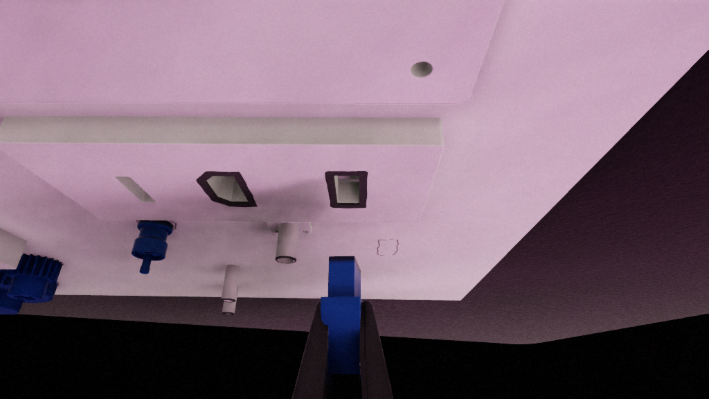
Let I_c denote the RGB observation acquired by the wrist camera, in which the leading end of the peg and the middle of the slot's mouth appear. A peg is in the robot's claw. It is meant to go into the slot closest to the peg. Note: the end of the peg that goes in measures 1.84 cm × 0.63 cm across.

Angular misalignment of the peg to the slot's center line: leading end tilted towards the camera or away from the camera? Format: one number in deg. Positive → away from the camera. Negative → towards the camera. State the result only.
-5

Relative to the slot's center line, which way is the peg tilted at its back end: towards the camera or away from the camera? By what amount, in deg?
away, 5°

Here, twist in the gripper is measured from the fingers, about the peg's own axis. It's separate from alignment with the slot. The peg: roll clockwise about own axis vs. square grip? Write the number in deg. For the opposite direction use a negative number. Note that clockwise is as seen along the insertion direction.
-5

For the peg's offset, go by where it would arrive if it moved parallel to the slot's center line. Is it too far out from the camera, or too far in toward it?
Too far in toward the camera, 6 mm.

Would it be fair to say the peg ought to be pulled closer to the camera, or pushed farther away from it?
pushed

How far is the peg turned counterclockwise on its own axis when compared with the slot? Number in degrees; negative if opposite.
+5

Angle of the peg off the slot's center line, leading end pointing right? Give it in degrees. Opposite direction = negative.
-1

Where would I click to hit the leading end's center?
(346, 264)

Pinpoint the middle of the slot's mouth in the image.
(347, 191)

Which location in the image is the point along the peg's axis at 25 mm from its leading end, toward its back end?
(344, 365)

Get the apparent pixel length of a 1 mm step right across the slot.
3.3

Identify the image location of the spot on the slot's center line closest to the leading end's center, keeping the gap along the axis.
(345, 270)

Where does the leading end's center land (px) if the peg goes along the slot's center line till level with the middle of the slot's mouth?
(348, 182)
